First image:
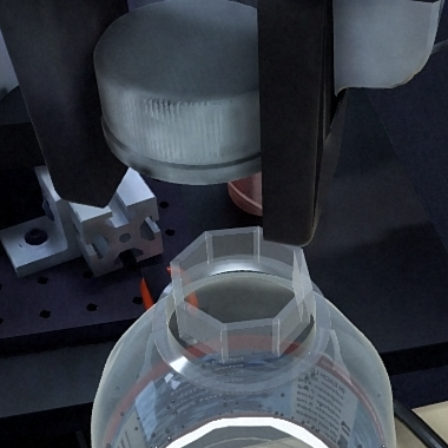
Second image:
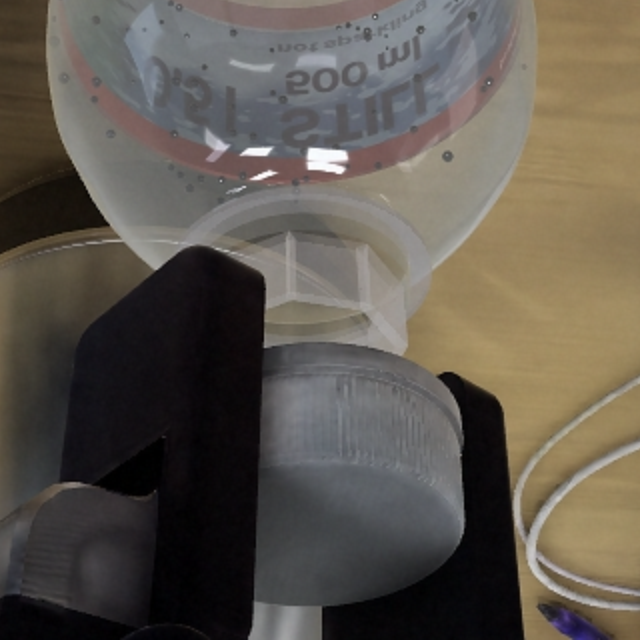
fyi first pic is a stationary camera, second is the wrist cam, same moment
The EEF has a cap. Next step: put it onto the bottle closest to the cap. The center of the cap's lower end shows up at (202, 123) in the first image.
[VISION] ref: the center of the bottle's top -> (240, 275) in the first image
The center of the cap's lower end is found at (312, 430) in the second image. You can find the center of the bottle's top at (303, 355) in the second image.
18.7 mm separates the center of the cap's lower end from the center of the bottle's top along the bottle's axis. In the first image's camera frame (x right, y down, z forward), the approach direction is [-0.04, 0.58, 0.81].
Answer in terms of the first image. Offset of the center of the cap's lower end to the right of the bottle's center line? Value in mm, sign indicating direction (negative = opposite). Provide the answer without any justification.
-5

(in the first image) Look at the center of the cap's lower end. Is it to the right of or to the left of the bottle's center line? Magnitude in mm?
left, 5 mm

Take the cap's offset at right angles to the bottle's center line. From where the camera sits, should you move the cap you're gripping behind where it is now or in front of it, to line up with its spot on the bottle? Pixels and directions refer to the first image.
In front

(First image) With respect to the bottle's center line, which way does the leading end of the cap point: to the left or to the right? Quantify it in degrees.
right, 1 deg

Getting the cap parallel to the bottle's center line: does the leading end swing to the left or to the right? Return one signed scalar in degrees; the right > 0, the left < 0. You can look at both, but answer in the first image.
-1

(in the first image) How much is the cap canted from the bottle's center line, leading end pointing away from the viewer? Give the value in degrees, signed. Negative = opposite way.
-1
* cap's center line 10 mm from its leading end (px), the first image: (196, 59)
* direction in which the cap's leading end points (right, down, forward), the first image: [-0.03, 0.59, 0.80]
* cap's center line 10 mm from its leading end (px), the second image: (315, 521)
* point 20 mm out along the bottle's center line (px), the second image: (309, 513)
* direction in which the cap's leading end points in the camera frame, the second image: [-0.05, -0.77, 0.63]
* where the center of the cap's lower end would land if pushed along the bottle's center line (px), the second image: (306, 278)
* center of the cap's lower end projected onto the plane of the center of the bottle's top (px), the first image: (209, 219)

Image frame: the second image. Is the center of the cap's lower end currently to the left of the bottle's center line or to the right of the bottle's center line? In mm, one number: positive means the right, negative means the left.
+1

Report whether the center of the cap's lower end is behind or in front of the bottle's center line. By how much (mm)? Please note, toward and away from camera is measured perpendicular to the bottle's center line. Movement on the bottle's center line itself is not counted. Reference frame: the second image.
in front, 14 mm

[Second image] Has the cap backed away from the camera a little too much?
No
